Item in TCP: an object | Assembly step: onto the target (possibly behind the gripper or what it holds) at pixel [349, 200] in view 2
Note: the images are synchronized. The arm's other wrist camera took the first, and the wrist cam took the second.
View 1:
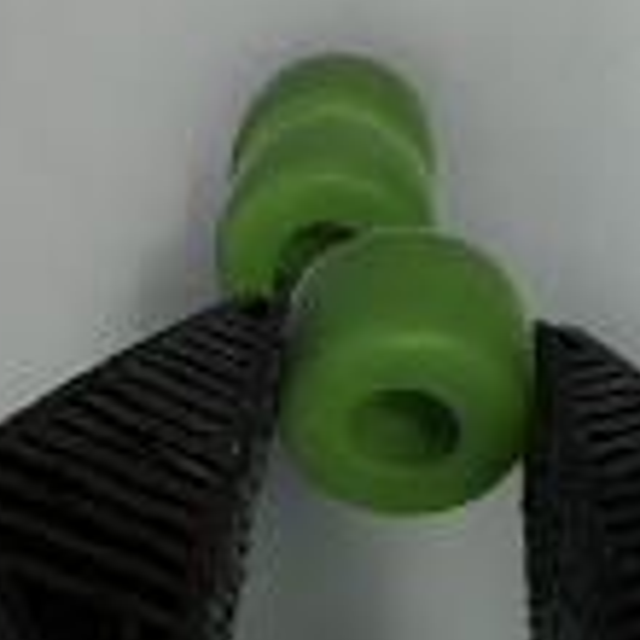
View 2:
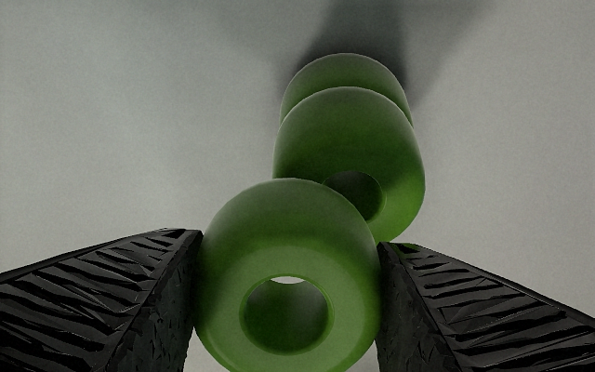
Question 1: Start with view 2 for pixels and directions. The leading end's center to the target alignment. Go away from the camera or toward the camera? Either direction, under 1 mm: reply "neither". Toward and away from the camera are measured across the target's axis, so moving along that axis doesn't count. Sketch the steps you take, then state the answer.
View 2: leading end at (288,251), target at (349,200)
View 1: leading end at (409,313), target at (323,269)
Let g be the gap along the axis, d the offset away from view 2's camera, and s the offset to the right in view 2
s ≈ -10.8 mm
In view 2 it looks 7.1 mm out along the axis: 0.59 g + 0.81 d + 0.06 s = 7.1
In view 1 it looks 3.3 mm out along the axis: 0.45 g - 0.88 d + 0.16 s = 3.3
Solving: g = 12.3 mm, d = 0.6 mm
Answer: neither
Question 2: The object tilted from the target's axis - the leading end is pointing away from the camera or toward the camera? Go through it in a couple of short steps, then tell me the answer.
Leading end at (288,251)
10 mm back along its center line: (287,282)
If it were straight, that would be at (288,293)
The difference has a component of 10.8 px toward the camera
At about 4.93 px/mm, that's 10.8 / 4.93 = 2.2 mm
Its back end leans asin(2.2 / 10) = 13° that way, so its leading end points away from the camera
Answer: away
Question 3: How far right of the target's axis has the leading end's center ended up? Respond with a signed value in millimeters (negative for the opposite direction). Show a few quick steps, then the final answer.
Leading end at (288,251), target at (349,200)
Gap along the axis ≈ 12.4 mm
Pushed straight on, it lands at (289,205)
Its miss has a component of 61.1 px left
Scale that way ≈ 5.65 px/mm
Offset = 61.1 / 5.65 = 10.8 mm
Answer: -10.8
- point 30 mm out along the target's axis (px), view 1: (300,396)
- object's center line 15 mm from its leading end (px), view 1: (404,405)
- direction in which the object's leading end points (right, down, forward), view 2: [0.00, -0.38, 0.93]
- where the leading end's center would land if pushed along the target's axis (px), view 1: (412,265)
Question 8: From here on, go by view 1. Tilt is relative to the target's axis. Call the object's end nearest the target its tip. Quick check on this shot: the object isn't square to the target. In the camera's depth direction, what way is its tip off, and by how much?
Toward the camera, 13°
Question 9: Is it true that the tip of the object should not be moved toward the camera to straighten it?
Yes
